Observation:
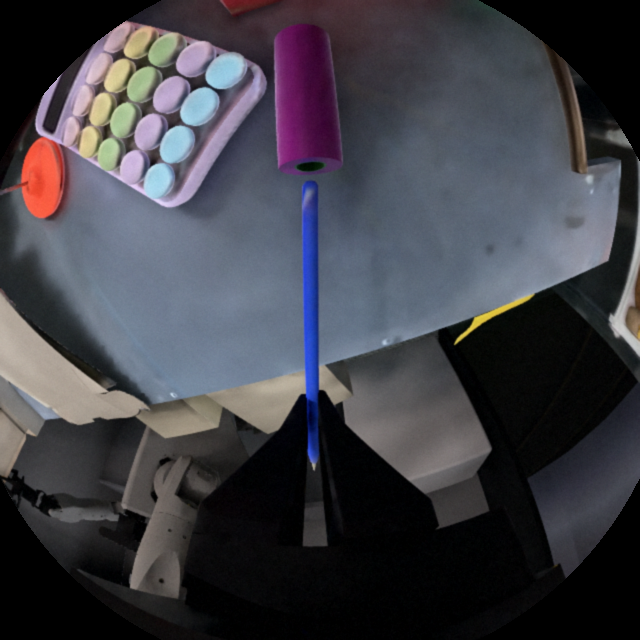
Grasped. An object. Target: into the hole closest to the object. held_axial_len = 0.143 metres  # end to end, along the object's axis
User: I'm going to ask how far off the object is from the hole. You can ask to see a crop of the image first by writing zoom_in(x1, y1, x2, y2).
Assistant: zoom_in(240, 140, 370, 270)
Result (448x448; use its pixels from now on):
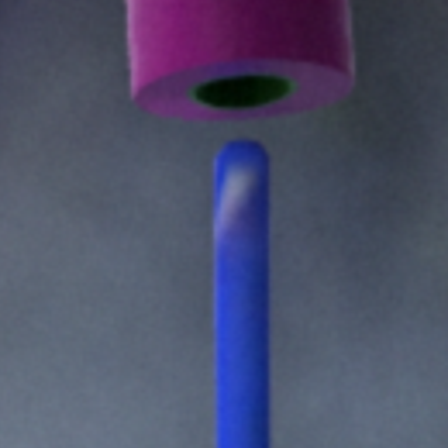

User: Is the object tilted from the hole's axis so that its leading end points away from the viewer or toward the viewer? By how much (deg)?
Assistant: away, 1°

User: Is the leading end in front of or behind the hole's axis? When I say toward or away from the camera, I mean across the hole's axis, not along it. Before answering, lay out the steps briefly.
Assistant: Leading end at [242, 141], hole at [244, 93]
Gap along the axis ≈ 2.6 mm
Pushed straight in, it lands at [240, 118]
Its miss has a component of 25.3 px away from the viewer
Scale that way ≈ 2.57 px/mm
Offset = 25.3 / 2.57 = 9.8 mm
Answer: behind

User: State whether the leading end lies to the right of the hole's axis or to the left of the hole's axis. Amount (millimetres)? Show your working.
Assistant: Leading end at [242, 141], hole at [244, 93]
Gap along the axis ≈ 2.6 mm
Pushed straight in, it lands at [240, 118]
Its miss has a component of 4.8 px to the left
Scale that way ≈ 10.09 px/mm
Offset = 4.8 / 10.09 = 0.5 mm
Answer: left, 0.5 mm

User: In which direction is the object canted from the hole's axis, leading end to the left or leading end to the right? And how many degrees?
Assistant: right, 4°

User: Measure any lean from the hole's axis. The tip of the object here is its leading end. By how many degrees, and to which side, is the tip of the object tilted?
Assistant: 4° to the right

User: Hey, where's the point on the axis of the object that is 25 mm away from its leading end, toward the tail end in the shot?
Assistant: [243, 371]

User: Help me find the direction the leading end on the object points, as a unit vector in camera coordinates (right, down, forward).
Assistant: [0.00, -0.95, -0.31]

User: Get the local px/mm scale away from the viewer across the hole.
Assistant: 2.9

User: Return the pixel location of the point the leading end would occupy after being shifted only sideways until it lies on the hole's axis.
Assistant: [245, 118]
